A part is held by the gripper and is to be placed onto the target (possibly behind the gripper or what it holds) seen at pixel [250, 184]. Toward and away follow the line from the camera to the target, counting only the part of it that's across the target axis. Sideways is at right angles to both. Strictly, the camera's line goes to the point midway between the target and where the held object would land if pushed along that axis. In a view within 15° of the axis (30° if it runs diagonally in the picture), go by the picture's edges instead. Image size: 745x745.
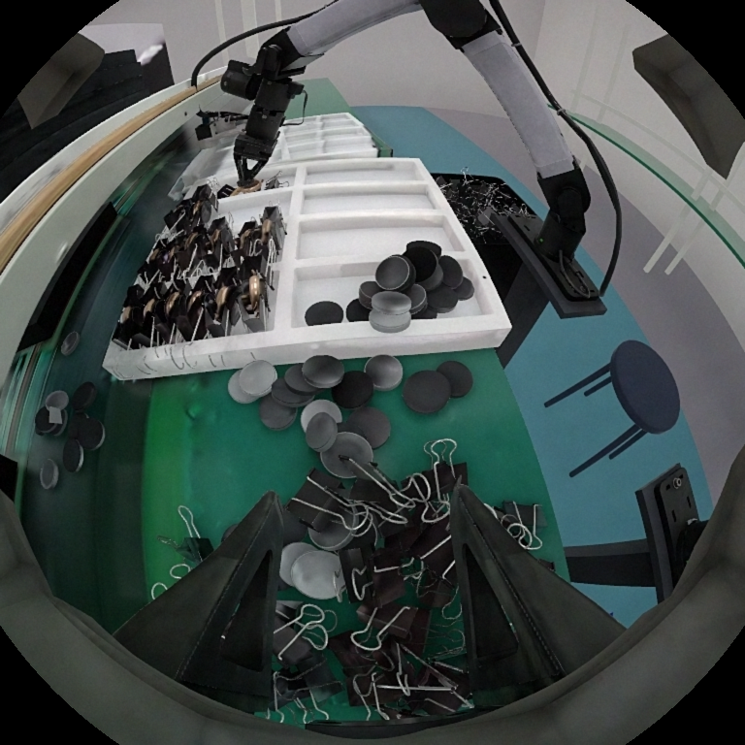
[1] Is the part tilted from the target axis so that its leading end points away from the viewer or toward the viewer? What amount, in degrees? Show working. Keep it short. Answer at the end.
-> If it were straight, the part would be seen about 68° from end-on
It's seen about 68° from end-on
Its upper end leans 68 - 68 = 0°
Answer: 0°
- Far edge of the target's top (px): [249, 180]
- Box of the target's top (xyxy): [240, 179, 260, 189]
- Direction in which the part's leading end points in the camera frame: [-0.02, 0.50, 0.87]
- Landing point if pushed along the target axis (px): [246, 184]
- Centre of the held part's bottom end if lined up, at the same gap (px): [250, 183]
